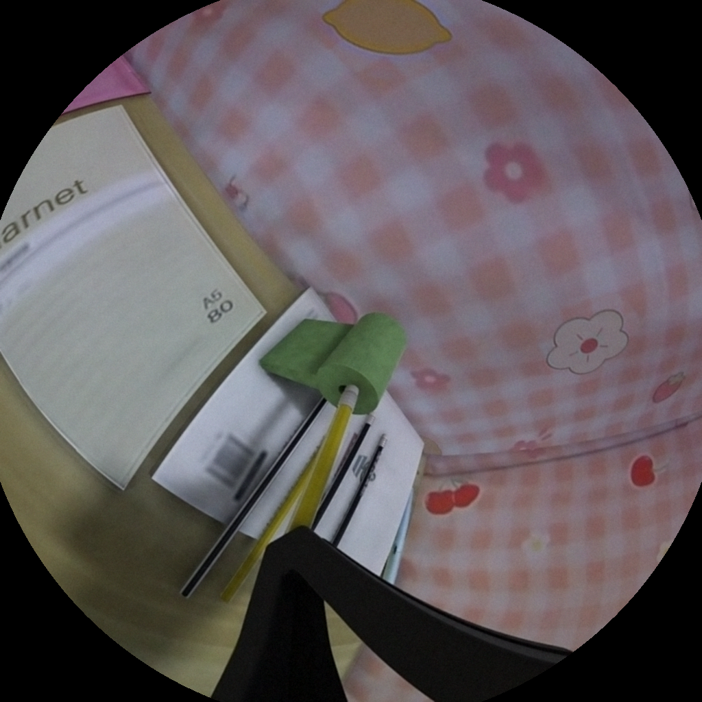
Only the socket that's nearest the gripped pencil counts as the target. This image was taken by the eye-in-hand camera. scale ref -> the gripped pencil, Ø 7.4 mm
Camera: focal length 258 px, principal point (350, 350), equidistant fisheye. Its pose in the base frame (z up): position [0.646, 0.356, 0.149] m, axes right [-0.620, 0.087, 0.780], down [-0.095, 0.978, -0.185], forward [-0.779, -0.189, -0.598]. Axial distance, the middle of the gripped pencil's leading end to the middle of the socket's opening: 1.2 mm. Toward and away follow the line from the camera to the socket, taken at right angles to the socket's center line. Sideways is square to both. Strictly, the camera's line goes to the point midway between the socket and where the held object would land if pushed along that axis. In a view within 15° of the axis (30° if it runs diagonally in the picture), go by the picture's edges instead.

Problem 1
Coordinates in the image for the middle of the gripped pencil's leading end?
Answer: (352, 389)

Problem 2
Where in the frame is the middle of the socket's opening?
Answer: (345, 391)

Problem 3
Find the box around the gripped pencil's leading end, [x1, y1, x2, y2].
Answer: [345, 383, 358, 394]

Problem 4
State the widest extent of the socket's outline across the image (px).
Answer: 17 px

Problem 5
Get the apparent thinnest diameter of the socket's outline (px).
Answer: 10 px

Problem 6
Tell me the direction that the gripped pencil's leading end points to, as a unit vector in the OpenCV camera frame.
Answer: [0.23, -0.50, 0.83]

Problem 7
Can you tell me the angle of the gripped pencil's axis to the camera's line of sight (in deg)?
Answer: 41.4 degrees

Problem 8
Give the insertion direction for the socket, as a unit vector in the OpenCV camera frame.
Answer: [0.41, -0.57, 0.71]

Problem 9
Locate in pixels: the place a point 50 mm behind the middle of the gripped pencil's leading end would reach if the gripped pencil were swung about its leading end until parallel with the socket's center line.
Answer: (298, 474)

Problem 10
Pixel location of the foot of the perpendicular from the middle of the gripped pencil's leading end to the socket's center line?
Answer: (344, 392)

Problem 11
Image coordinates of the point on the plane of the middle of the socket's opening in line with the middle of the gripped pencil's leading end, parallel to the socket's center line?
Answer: (353, 387)

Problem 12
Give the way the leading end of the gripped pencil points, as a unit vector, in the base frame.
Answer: [-0.75, -0.63, -0.22]

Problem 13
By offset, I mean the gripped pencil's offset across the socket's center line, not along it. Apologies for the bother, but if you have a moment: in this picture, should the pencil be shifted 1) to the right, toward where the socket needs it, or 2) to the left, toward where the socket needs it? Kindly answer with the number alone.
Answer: 2

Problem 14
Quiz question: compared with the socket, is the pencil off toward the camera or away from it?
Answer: Toward it

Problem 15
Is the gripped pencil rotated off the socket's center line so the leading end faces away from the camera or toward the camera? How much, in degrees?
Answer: Away, 10.6 degrees

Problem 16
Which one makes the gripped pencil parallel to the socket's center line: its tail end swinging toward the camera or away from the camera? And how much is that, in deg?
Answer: Away, 10.6 degrees

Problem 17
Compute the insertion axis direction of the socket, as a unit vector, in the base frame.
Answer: [-0.76, -0.65, 0.00]

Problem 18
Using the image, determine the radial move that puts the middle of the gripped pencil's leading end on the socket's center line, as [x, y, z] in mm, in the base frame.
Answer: [-1.2, 1.4, -5.9]
